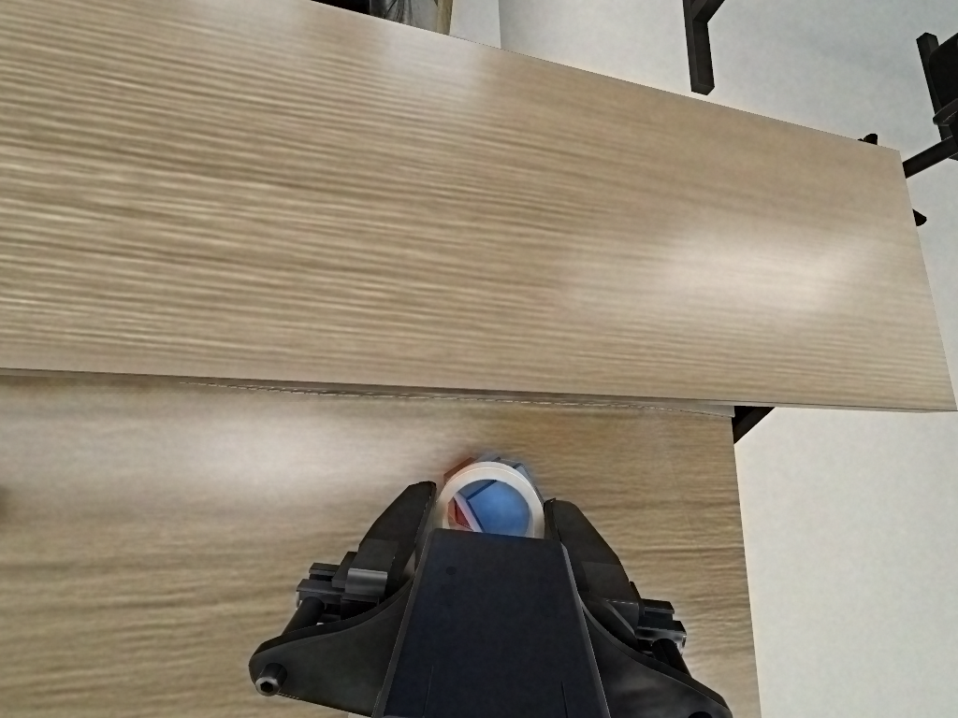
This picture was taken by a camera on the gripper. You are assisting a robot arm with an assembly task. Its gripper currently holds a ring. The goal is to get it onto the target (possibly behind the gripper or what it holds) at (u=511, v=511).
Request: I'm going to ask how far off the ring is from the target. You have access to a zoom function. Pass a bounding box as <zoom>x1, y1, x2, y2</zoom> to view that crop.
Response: <zoom>340, 430, 570, 660</zoom>
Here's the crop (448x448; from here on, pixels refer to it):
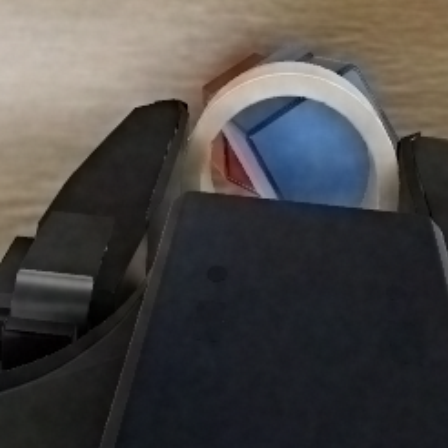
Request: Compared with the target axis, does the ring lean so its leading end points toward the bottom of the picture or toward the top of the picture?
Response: Up
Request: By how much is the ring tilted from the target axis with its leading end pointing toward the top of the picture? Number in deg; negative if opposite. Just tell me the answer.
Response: 5
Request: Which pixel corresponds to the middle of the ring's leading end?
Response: (289, 163)
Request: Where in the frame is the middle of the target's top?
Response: (335, 157)
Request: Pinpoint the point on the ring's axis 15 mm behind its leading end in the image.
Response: (289, 186)
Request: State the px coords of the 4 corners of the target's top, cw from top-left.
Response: (241, 135), (355, 59), (424, 179), (313, 263)
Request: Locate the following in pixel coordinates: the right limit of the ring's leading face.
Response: (390, 166)
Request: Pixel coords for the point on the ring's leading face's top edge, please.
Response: (289, 60)
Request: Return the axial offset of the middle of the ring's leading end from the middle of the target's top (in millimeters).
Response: 6.3 mm
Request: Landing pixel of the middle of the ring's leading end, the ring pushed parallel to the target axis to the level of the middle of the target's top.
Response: (282, 157)
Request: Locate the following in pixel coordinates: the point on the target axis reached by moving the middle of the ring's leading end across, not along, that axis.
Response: (344, 163)
